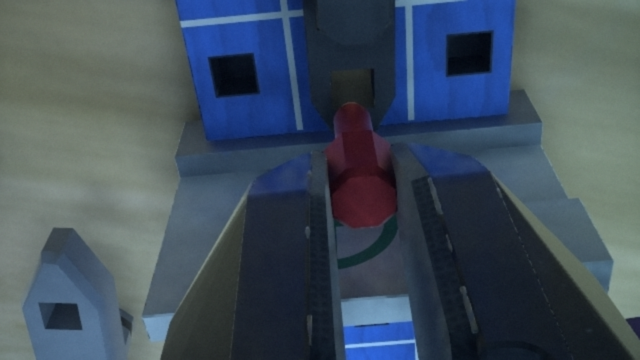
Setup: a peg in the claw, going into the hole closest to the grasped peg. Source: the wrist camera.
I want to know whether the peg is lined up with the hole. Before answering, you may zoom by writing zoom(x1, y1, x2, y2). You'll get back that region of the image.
zoom(270, 60, 470, 260)
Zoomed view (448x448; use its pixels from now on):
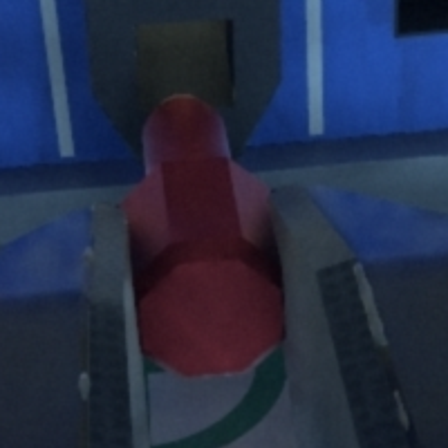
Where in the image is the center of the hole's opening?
(185, 66)
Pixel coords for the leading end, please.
(181, 116)
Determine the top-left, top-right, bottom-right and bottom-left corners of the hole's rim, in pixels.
(133, 24), (233, 18), (235, 106), (139, 112)
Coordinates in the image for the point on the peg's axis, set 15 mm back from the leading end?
(196, 218)
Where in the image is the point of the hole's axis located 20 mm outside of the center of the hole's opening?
(200, 204)
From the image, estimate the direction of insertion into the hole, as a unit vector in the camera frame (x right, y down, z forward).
[-0.01, -0.57, 0.82]
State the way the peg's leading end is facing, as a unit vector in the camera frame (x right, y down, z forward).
[-0.03, -0.57, 0.82]
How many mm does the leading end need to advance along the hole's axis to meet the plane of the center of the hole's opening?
1 mm
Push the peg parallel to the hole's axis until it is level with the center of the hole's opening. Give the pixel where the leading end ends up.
(180, 109)
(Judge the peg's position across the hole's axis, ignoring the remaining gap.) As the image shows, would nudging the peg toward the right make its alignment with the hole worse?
No
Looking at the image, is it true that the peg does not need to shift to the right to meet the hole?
No
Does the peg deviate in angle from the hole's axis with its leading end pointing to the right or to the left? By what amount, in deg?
Left, 1 deg
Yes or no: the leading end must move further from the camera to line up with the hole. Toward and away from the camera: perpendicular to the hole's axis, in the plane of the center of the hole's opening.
No
